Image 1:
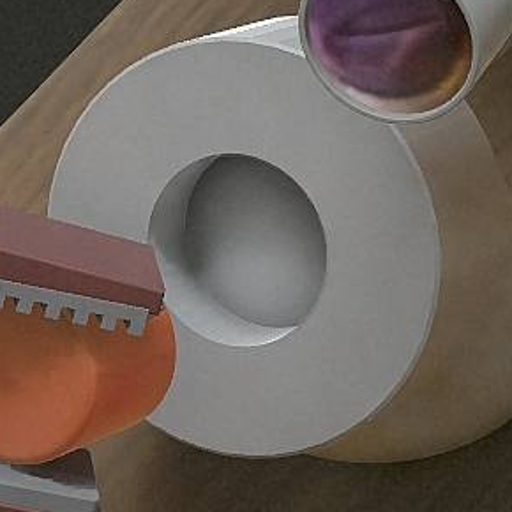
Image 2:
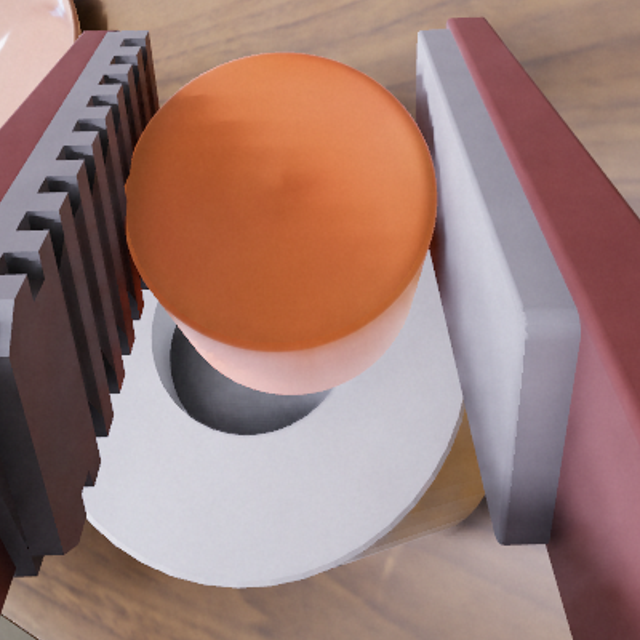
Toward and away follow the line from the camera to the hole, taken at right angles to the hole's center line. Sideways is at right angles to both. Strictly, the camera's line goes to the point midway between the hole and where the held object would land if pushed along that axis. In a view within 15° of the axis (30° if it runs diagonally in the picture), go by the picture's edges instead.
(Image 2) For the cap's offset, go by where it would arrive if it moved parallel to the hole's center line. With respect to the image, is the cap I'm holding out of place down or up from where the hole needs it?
down
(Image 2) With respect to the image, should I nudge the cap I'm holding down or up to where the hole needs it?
up
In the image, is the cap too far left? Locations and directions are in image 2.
No
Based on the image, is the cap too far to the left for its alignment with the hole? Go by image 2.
No
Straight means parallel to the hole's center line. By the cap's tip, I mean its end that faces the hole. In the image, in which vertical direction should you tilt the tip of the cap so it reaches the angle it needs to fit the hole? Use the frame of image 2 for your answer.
Down
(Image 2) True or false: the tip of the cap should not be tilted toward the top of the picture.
True
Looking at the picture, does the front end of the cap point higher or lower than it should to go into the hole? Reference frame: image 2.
higher
